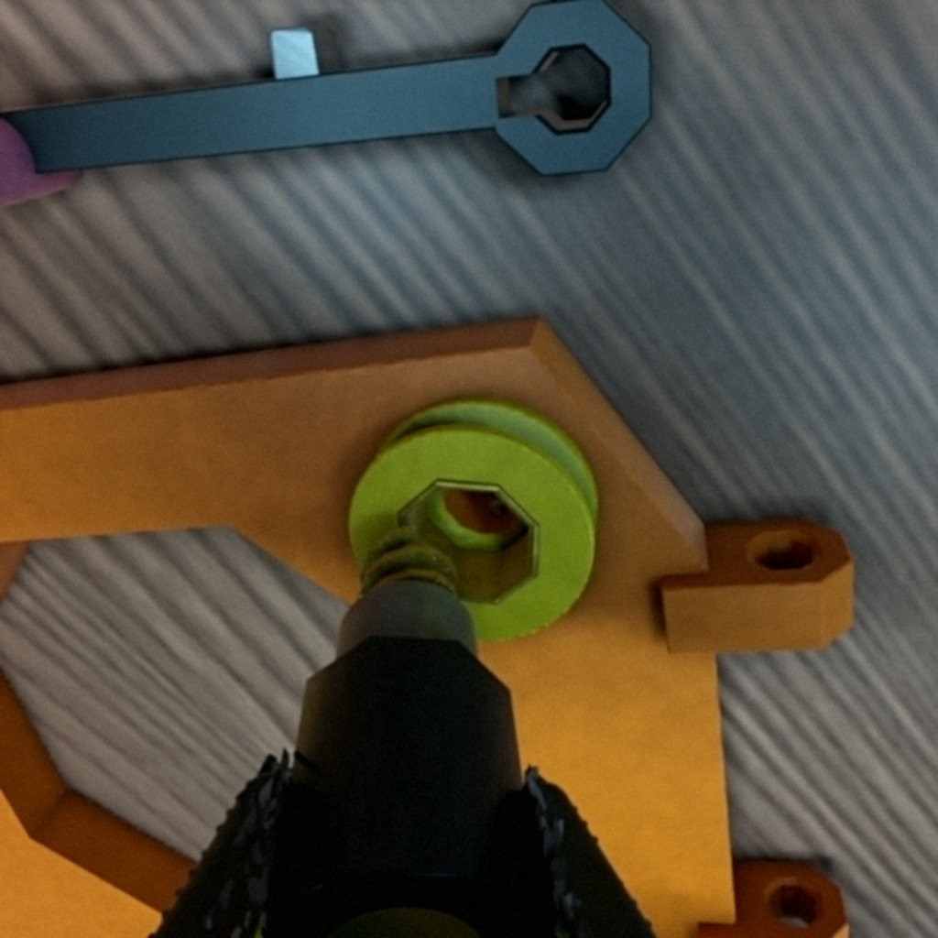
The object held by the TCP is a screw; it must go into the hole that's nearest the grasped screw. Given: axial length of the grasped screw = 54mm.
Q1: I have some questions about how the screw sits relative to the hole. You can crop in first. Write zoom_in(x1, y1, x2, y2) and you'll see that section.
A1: zoom_in(130, 300, 620, 790)
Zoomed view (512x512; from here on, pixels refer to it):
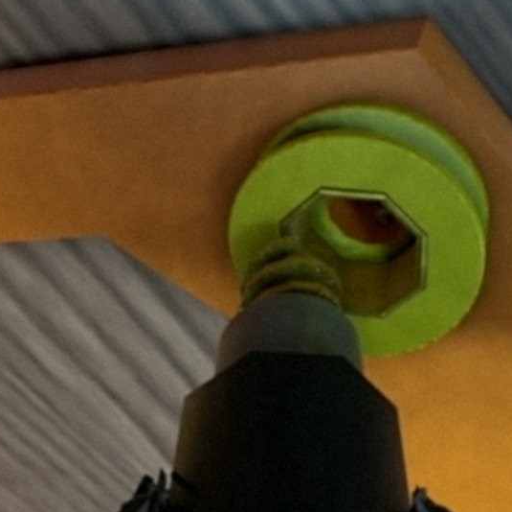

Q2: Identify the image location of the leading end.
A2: (291, 272)

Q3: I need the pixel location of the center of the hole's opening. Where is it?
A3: (352, 256)

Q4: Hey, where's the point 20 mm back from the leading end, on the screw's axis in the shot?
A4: (289, 379)

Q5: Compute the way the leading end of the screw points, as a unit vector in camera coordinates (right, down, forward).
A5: [-0.05, -0.47, 0.88]

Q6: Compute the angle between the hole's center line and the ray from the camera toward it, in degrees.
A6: 35

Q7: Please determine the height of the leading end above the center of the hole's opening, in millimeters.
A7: 5

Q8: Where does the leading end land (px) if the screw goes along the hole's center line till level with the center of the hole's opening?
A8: (300, 251)

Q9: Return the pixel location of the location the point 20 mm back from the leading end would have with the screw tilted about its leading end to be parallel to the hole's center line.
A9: (245, 377)

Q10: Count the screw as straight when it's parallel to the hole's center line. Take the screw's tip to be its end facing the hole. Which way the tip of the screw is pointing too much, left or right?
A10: It points too much to the left.

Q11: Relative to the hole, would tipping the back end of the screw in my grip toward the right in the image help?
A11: No

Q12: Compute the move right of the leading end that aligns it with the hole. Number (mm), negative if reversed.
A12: 7

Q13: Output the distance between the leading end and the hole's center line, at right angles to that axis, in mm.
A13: 7
